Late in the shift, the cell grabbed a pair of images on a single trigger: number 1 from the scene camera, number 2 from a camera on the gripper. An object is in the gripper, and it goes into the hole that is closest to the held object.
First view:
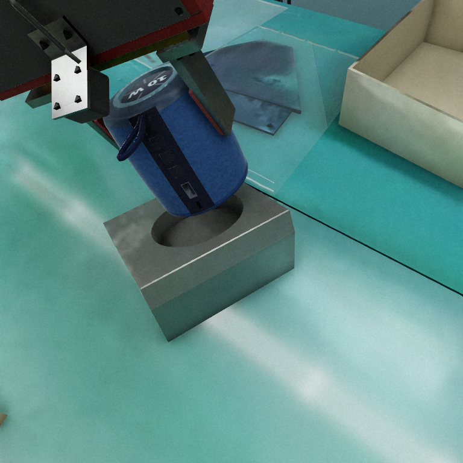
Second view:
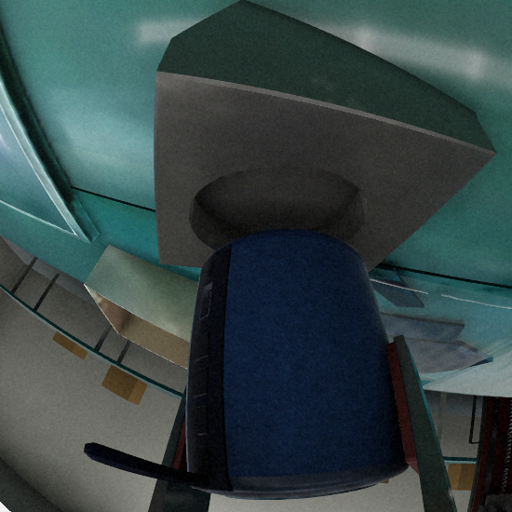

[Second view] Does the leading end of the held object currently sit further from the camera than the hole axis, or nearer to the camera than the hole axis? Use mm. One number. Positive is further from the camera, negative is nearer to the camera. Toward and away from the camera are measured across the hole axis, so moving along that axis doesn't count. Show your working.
The second view: leading end at (283, 282), hole at (278, 223)
The first view: leading end at (205, 184), hole at (196, 217)
Let g be the gap along the axis, d the offset away from the second view's camera, and s the offset to the right in the second view
s ≈ 0.5 mm
In the second view it looks 26.5 mm out along the axis: 0.85 g + 0.52 d = 26.5
In the first view it looks 15.7 mm across the axis (right is positive): 0.86 d - 0.51 s = 15.7
Solving: g = 19.8 mm, d = 18.6 mm
Answer: +18.6
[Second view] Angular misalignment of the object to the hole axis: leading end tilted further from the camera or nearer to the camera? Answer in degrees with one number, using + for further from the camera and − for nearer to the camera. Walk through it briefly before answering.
If it were straight, the object would be seen about 69° from end-on
It's seen about 57° from end-on
Its tail end leans 69 - 57 = 12° nearer to the camera, so its leading end points further from the camera
Answer: +12
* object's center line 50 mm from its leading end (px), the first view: (174, 132)
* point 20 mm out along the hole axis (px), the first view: (188, 196)
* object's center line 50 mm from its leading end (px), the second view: (292, 391)
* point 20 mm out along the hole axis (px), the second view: (281, 266)
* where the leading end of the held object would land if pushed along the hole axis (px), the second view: (280, 244)
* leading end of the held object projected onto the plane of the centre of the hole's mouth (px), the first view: (212, 205)
